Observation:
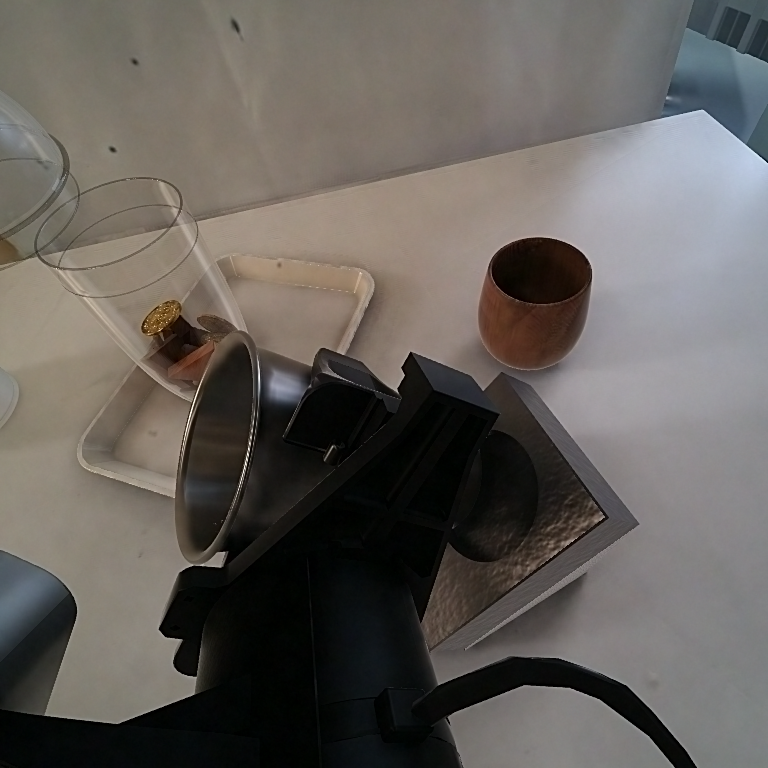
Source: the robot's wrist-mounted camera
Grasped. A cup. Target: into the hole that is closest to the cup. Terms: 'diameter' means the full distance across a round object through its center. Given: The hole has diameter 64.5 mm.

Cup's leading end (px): (440, 472)
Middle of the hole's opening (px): (481, 492)
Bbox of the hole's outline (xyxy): [435, 429, 538, 562]
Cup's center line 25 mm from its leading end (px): (404, 467)
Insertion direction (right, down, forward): [0.77, 0.27, 0.57]
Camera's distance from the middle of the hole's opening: 23.7 cm
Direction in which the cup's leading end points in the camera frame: [0.80, 0.21, 0.57]
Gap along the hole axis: 3 mm
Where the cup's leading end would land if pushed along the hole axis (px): (444, 473)
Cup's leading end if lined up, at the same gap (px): (477, 492)
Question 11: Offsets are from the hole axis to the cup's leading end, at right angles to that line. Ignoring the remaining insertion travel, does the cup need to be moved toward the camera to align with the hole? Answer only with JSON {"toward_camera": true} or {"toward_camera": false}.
{"toward_camera": true}
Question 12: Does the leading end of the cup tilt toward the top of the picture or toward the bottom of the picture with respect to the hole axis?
Up
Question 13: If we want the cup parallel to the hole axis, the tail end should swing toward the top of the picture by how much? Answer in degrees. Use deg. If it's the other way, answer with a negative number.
3
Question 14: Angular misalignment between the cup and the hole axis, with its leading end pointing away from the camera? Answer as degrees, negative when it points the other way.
-1
